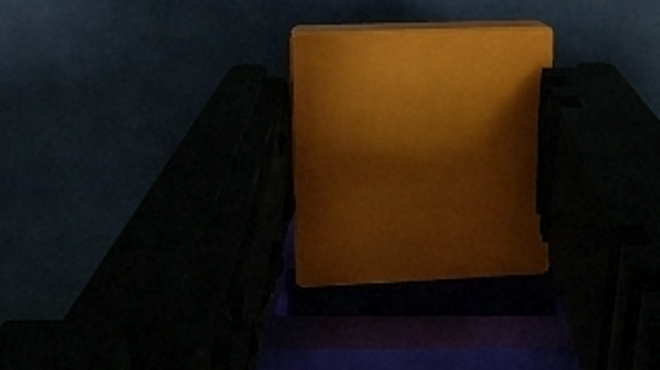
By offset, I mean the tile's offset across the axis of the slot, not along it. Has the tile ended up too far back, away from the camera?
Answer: No

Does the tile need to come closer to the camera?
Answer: No.

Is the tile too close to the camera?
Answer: Yes.

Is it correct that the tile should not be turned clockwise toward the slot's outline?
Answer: No

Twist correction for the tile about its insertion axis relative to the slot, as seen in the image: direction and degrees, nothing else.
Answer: clockwise 5°

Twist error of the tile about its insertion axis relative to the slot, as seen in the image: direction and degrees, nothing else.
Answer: counterclockwise 5°

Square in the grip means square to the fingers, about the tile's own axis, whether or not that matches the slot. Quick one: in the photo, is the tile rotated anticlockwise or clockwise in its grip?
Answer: It's rotated anticlockwise in its grip.

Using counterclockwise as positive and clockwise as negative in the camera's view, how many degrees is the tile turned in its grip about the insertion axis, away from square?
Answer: +6°

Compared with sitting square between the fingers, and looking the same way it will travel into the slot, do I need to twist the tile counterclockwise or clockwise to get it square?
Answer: clockwise
